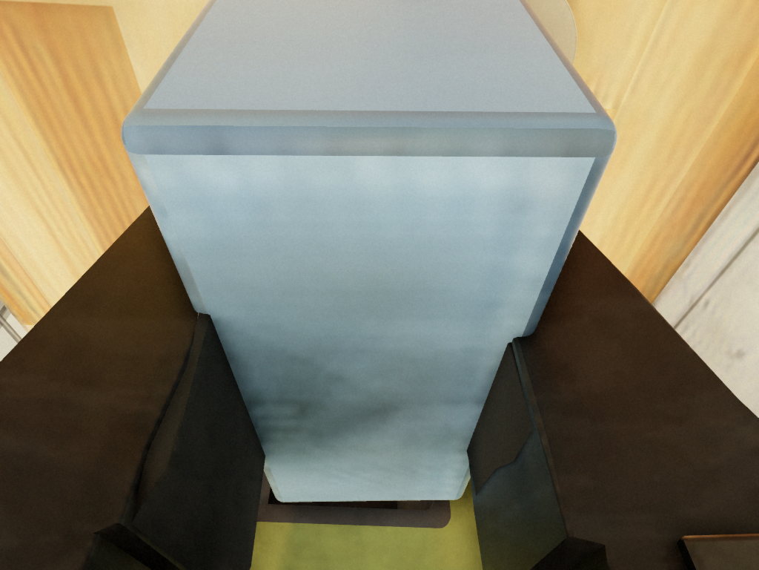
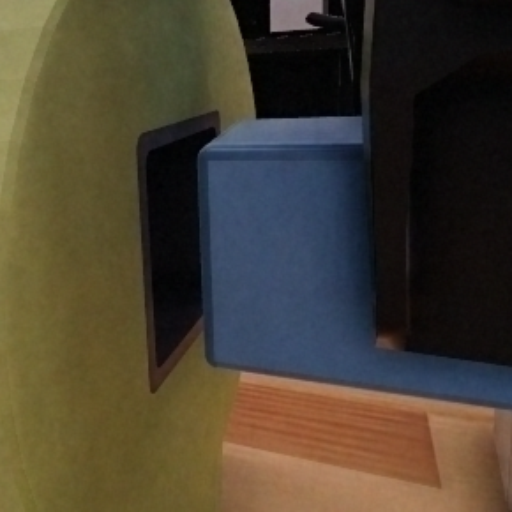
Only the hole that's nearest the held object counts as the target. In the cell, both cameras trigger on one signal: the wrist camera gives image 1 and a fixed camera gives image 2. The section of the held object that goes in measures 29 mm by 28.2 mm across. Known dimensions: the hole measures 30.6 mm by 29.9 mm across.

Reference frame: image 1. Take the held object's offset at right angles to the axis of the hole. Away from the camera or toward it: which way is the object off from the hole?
toward
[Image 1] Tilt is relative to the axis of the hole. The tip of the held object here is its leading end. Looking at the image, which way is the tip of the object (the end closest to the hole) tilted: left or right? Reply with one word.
right
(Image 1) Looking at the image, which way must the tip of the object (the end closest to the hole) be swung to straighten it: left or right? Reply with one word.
left
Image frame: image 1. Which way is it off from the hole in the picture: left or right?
Right
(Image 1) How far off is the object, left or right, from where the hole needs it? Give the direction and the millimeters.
4 mm right
